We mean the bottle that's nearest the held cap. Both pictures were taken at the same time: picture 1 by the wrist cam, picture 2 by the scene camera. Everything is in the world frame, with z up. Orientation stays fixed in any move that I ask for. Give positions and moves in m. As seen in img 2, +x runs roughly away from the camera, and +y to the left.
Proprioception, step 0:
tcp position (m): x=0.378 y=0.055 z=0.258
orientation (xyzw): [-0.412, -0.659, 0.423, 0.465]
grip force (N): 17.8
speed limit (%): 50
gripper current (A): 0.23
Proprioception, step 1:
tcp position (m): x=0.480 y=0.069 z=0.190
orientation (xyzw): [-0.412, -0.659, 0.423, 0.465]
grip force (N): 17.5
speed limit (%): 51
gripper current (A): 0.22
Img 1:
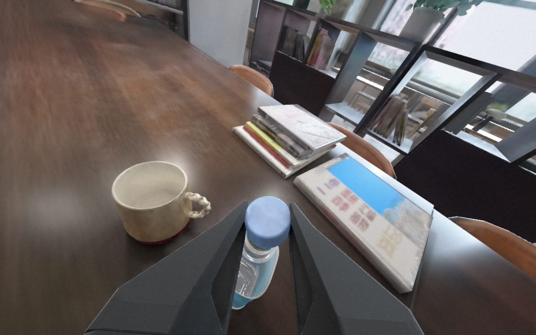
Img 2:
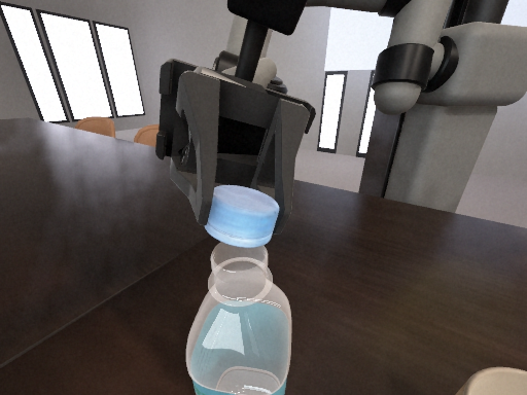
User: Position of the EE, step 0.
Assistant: x=0.378 y=0.055 z=0.258

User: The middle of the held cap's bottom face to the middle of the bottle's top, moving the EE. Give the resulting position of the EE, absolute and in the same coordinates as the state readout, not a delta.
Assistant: x=0.479 y=0.069 z=0.177

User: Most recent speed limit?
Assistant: 51%

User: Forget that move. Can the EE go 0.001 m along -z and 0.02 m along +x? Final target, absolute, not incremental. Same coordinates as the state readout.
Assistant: x=0.500 y=0.069 z=0.189
